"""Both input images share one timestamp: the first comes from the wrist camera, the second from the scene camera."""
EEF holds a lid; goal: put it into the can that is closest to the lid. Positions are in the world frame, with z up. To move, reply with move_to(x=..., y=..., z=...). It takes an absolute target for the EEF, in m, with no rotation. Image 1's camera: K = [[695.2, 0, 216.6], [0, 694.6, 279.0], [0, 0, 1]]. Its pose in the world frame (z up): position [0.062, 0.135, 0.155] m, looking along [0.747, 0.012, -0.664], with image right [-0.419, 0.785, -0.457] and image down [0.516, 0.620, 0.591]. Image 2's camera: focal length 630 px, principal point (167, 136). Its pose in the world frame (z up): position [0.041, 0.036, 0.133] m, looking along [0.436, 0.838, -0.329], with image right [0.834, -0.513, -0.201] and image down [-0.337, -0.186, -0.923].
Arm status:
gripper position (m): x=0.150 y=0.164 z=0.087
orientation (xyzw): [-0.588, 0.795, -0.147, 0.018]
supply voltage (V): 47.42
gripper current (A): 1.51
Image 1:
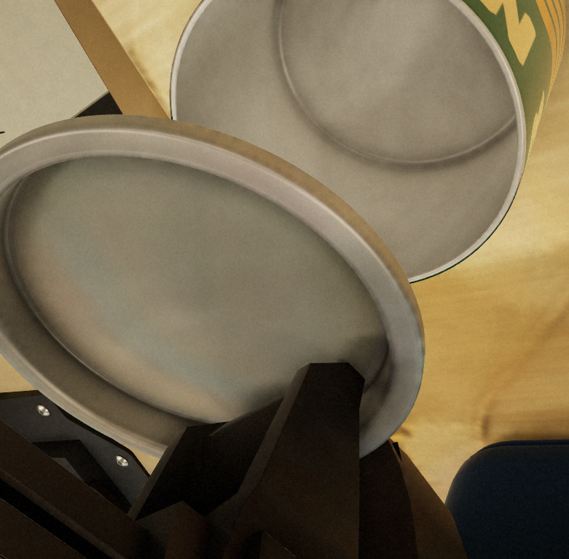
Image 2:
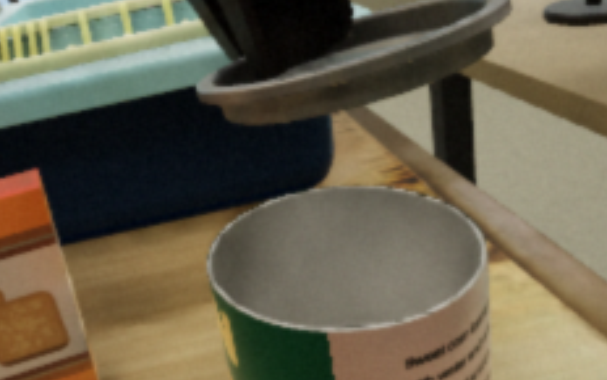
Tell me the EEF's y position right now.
0.164
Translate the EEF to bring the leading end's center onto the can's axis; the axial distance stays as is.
move_to(x=0.142, y=0.166, z=0.087)
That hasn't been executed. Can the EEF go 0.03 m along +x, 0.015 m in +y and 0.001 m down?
move_to(x=0.180, y=0.179, z=0.086)
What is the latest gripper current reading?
1.51 A
